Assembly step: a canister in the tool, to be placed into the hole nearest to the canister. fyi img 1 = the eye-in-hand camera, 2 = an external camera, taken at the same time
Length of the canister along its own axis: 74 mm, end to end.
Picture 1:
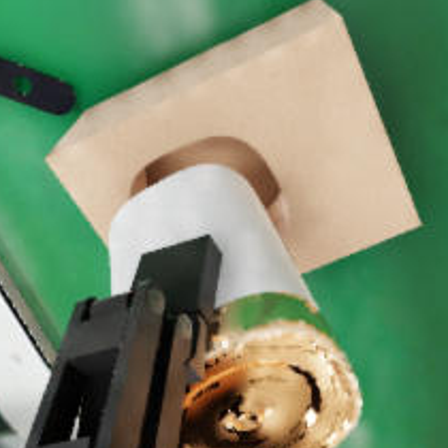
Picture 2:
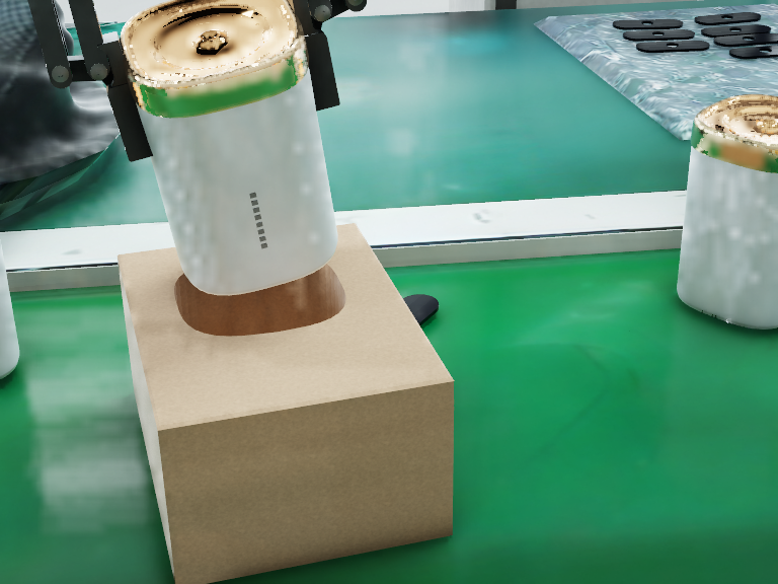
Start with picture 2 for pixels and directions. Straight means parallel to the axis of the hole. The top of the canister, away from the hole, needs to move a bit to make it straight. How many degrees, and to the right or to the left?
7° to the right

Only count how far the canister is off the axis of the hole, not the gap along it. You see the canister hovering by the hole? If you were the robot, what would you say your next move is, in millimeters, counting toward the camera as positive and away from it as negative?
+4.8 mm

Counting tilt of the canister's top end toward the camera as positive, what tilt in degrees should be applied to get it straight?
-12°
